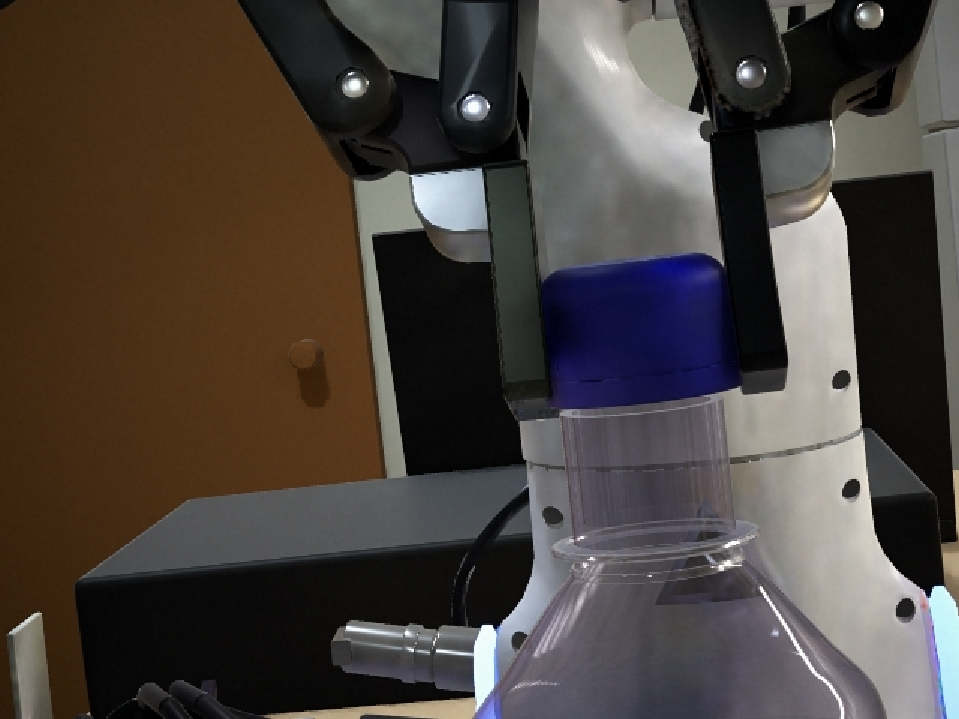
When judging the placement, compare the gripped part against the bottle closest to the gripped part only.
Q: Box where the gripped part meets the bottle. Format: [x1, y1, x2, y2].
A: [500, 200, 840, 540]
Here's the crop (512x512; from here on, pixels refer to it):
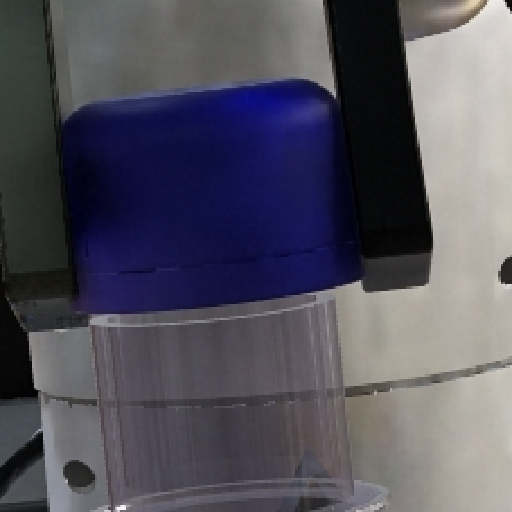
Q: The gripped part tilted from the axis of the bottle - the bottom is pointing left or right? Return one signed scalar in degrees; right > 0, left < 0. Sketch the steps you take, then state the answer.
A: Bottom at [217, 292]
20 mm back along its center line: [195, 97]
If it were straight, that would be at [196, 96]
The difference has a component of 1.9 px left
At about 9.91 px/mm, that's 1.9 / 9.91 = 0.2 mm
Its tail end leans asin(0.2 / 20) = 1° that way, so its bottom points right
=> 1
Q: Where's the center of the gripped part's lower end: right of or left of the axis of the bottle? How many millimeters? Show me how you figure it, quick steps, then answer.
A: Bottom at [217, 292], bottle at [211, 308]
Gap along the axis ≈ 1.8 mm
Pushed straight on, it lands at [219, 309]
Its miss has a component of 7.3 px right
Scale that way ≈ 9.84 px/mm
Offset = 7.3 / 9.84 = 0.7 mm
=> 0.7 mm right
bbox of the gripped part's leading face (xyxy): [68, 271, 367, 314]
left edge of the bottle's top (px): [87, 321]
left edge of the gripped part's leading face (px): [67, 309]
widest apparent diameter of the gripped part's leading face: 301 px
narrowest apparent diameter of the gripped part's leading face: 28 px
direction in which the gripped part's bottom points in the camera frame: [0.12, 0.99, 0.07]
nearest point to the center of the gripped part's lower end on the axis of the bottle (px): [209, 291]
